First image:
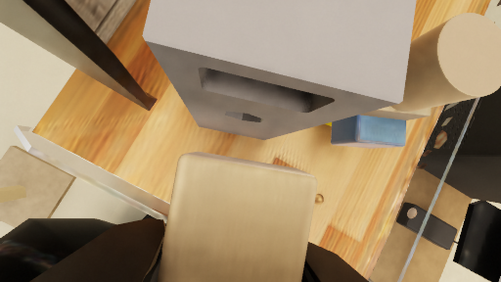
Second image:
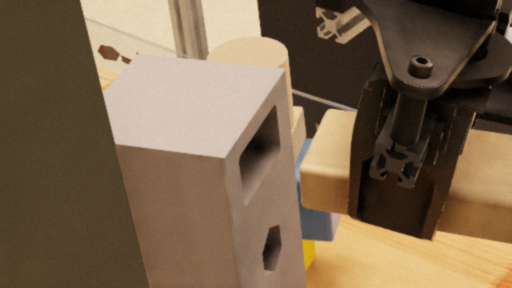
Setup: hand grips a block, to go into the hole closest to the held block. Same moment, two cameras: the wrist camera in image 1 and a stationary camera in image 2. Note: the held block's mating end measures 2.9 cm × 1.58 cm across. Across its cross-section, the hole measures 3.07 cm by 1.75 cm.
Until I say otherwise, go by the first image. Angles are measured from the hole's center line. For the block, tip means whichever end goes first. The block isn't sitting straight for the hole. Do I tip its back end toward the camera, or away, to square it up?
Toward
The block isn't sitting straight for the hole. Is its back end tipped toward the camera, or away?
Away
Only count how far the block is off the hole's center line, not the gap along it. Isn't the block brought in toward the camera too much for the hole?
Yes
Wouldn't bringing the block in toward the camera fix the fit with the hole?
No
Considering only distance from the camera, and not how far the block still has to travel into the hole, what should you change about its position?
Move it farther from the camera
